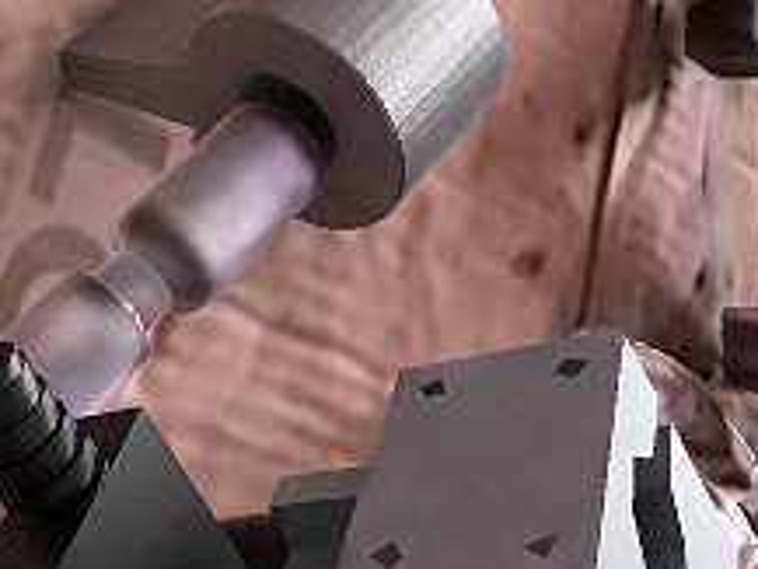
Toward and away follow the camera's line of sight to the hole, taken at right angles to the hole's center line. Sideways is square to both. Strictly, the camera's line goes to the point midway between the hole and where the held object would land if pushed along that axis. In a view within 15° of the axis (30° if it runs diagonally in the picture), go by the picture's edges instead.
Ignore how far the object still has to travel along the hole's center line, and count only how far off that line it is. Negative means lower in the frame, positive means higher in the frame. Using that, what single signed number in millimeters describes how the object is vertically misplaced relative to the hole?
-1.8 mm

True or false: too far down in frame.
True

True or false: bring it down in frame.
False

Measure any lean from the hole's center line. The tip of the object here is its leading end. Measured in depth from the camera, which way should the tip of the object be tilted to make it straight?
Away from the camera
